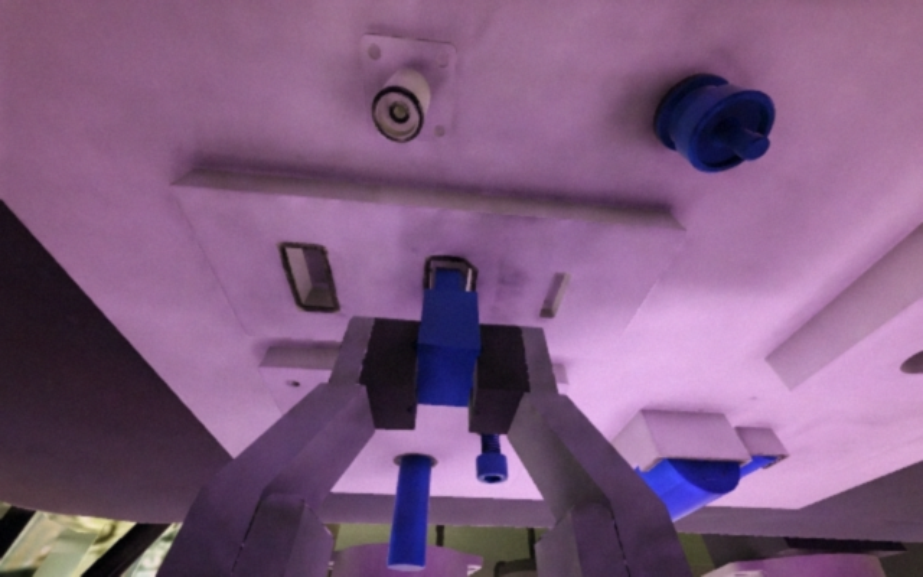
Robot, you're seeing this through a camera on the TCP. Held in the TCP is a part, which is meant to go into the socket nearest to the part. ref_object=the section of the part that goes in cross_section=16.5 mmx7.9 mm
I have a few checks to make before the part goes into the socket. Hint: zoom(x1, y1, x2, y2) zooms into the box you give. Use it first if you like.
zoom(360, 130, 590, 360)
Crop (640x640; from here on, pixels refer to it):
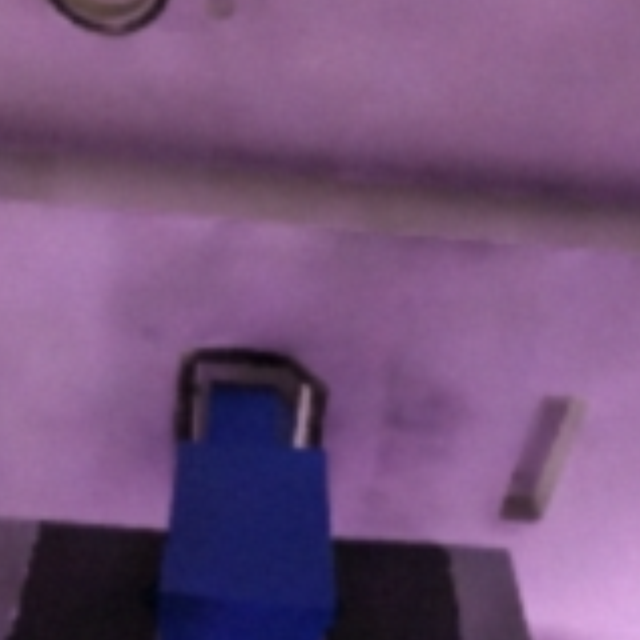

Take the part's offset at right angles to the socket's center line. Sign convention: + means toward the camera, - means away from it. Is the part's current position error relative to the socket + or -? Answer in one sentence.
The error is +.

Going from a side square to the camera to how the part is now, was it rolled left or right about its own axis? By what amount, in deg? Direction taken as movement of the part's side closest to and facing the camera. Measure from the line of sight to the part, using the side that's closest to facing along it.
2 degrees right

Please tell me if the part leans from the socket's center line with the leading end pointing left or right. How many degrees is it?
0 degrees

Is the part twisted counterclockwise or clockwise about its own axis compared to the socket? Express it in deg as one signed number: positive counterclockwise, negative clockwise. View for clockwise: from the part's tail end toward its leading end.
0

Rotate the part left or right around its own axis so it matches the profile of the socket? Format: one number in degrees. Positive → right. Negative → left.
0
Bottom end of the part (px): (246,450)
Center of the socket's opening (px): (247,447)
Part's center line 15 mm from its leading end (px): (240,573)
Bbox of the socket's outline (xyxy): [190, 362, 309, 518]
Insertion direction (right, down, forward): [0.00, -0.67, 0.74]
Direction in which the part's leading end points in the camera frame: [0.00, -0.67, 0.74]
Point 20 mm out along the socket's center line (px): (240,612)
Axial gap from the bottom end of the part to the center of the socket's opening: 2.4 mm
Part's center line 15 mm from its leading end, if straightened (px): (240,573)
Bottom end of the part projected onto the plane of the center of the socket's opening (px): (247,433)
